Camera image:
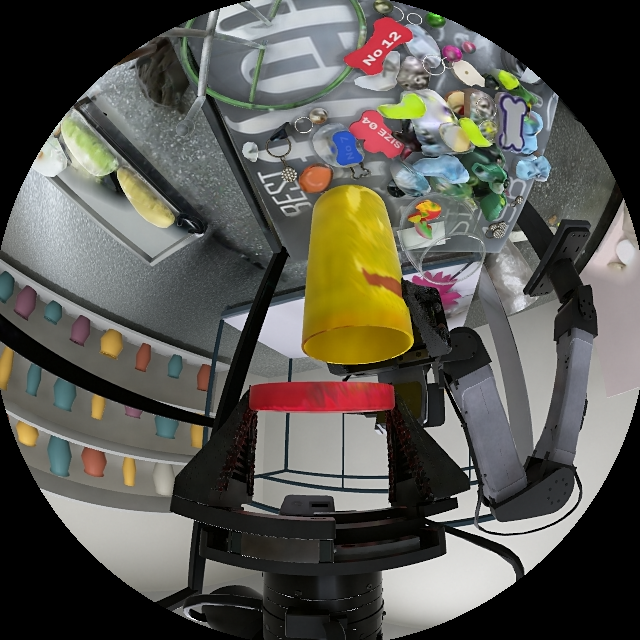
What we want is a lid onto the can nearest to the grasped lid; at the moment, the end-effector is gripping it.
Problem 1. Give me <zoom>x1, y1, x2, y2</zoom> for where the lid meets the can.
<zoom>140, 140, 530, 530</zoom>
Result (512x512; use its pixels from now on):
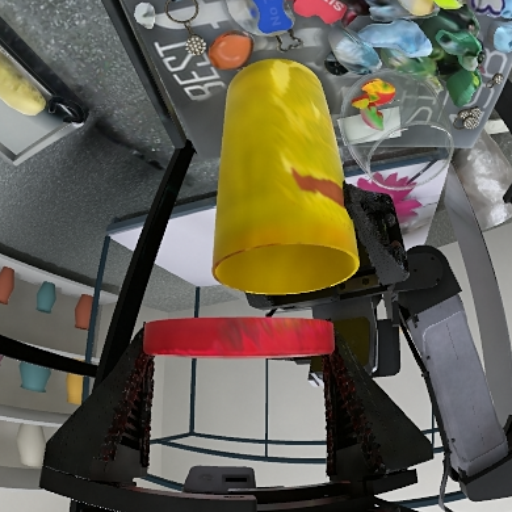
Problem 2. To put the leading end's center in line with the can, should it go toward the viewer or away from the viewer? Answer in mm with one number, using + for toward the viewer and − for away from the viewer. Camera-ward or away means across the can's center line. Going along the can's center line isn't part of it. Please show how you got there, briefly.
Leading end at x=238, y=330, can at x=285, y=274
Gap along the axis ≈ 34.1 mm
Pushed straight on, it lands at x=239, y=264
Its miss has a component of 11.3 px toward the viewer
Scale that way ≈ 0.66 px/mm
Offset = 11.3 / 0.66 = 17.1 mm
=> -17.1
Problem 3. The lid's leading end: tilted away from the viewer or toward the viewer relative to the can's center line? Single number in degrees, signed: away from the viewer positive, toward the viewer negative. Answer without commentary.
-3
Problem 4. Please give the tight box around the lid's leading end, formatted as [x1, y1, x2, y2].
[145, 317, 333, 338]
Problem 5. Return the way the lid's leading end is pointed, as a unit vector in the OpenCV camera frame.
[0.00, -0.91, 0.41]
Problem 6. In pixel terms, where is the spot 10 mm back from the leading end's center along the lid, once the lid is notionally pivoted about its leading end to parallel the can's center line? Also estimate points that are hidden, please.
x=238, y=351
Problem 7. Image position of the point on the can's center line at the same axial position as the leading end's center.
x=288, y=334
